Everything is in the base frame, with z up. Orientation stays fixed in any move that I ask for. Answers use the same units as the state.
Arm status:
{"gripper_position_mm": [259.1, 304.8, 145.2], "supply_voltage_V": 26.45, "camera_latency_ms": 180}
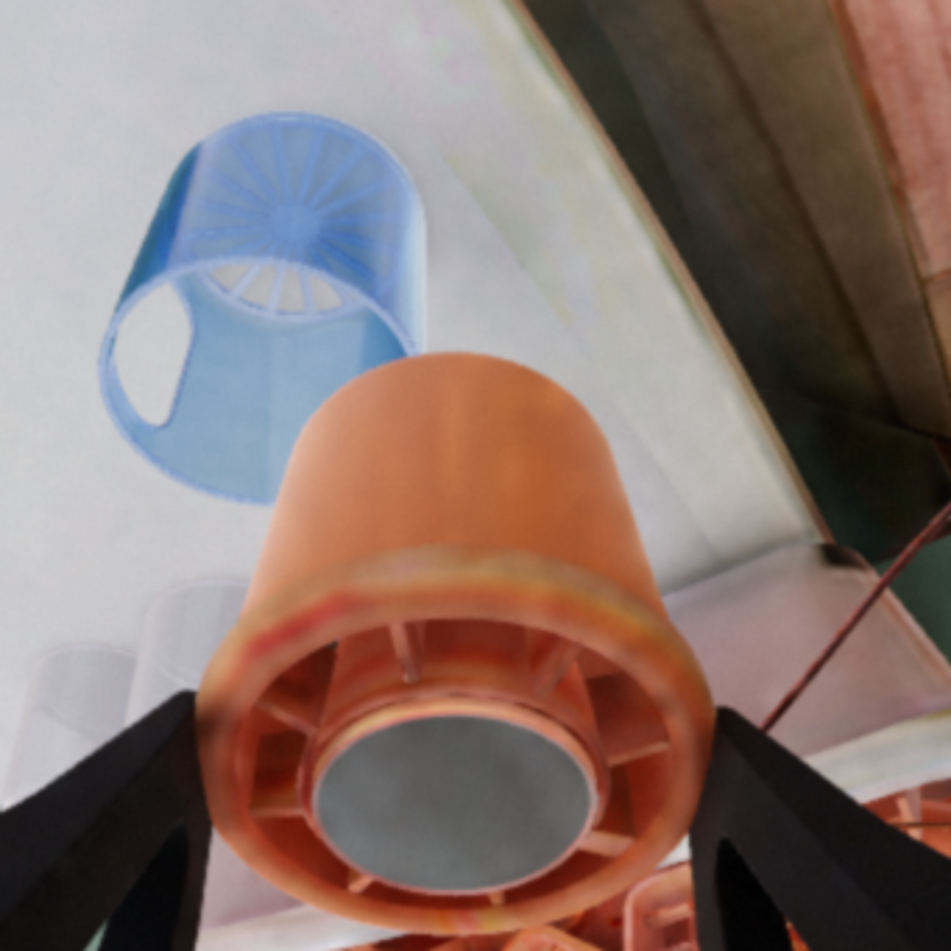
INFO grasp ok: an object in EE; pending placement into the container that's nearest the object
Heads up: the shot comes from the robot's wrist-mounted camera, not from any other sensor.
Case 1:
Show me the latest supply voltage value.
26.45 V
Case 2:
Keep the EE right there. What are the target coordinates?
[259.1, 304.8, 145.2]
